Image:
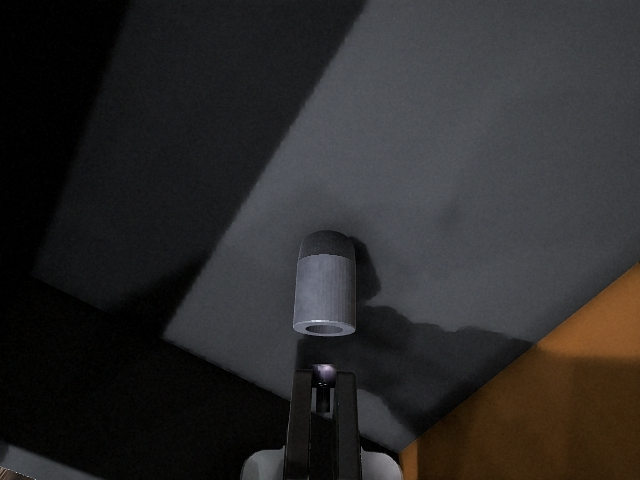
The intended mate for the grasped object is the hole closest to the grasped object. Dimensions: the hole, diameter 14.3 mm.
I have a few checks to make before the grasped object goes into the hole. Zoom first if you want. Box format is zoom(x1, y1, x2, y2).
zoom(260, 320, 390, 450)
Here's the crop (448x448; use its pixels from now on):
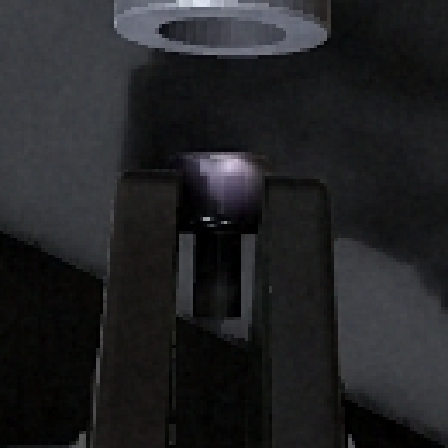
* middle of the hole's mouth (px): (221, 33)
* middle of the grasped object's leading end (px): (219, 154)
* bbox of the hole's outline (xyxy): [156, 17, 287, 47]
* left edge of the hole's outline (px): (156, 30)
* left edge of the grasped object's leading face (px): (164, 153)
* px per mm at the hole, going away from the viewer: 2.1
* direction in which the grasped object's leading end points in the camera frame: [0.02, -0.93, 0.36]
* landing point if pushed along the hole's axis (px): (223, 38)
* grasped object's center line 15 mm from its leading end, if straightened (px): (214, 306)

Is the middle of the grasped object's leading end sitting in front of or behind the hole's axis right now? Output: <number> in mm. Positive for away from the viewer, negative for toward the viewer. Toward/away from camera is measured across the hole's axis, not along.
2.4
